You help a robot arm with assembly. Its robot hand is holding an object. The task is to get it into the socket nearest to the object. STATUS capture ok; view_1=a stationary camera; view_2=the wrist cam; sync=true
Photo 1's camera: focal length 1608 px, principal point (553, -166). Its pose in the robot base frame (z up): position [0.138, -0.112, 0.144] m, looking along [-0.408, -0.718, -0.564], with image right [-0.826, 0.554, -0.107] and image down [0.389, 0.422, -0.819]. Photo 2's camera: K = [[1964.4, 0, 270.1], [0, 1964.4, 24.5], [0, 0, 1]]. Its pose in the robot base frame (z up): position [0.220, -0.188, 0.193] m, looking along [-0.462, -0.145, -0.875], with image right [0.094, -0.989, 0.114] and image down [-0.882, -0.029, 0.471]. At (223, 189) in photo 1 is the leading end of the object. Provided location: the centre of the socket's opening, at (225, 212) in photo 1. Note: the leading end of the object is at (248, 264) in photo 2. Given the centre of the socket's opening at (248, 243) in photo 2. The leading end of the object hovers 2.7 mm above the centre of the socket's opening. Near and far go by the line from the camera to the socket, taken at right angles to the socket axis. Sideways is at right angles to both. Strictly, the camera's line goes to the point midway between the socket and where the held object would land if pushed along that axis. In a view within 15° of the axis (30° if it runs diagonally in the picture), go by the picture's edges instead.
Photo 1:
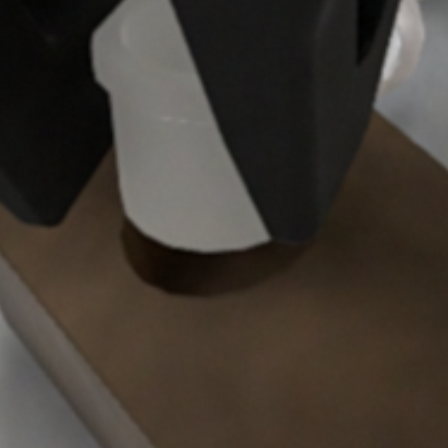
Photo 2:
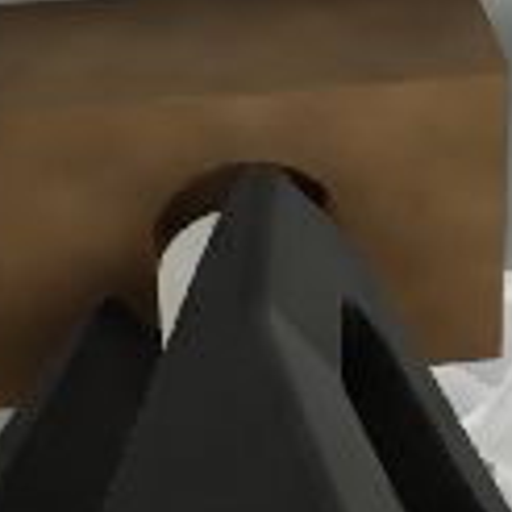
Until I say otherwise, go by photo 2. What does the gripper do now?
Swing the object's back end 13 deg towards the camera, pivoting on its leading end. Then push it straight in.
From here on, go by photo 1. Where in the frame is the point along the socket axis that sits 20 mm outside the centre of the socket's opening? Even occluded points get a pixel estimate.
(169, 39)
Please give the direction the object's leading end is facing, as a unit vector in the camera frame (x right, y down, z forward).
[-0.06, 0.91, 0.42]
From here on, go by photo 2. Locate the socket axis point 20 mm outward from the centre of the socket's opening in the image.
(272, 379)
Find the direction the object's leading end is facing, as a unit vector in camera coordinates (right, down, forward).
[-0.14, -0.66, 0.74]
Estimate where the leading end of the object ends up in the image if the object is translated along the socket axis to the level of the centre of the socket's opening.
(245, 247)
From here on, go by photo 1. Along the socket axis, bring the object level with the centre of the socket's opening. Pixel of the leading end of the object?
(230, 211)
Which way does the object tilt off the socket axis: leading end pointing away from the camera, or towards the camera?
towards
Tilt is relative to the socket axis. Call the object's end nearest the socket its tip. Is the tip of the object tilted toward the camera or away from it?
toward
